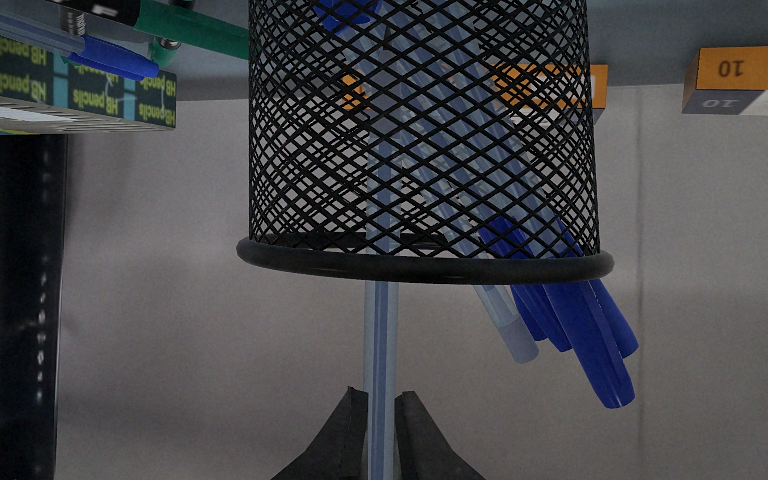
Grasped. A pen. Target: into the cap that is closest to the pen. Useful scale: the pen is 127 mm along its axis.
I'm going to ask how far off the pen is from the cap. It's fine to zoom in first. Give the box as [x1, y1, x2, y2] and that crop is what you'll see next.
[300, 0, 470, 170]
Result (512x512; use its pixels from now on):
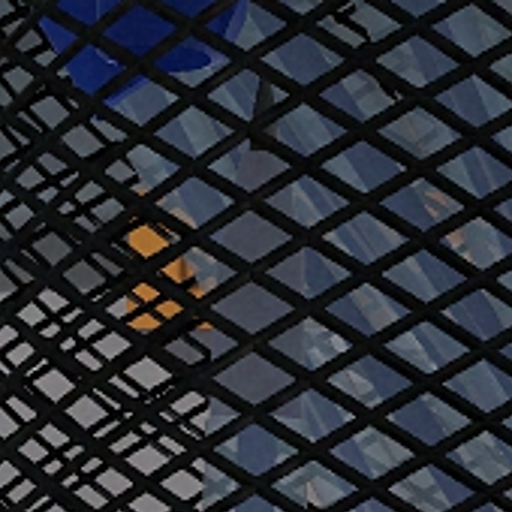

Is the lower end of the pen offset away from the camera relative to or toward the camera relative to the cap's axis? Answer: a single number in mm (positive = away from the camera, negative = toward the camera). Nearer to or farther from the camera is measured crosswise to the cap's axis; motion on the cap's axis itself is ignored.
-2.2

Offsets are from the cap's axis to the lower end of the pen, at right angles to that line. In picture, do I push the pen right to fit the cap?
No

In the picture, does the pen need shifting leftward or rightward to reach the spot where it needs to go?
It needs shifting leftward.
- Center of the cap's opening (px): [160, 57]
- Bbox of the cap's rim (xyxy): [108, 42, 211, 71]
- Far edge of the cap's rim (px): [161, 71]
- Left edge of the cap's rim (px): [107, 55]
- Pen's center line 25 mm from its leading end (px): [256, 421]
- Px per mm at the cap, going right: 13.8
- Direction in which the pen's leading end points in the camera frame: [0.03, -1.00, -0.06]
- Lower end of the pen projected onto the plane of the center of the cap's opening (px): [266, 53]
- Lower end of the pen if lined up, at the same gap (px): [159, 74]
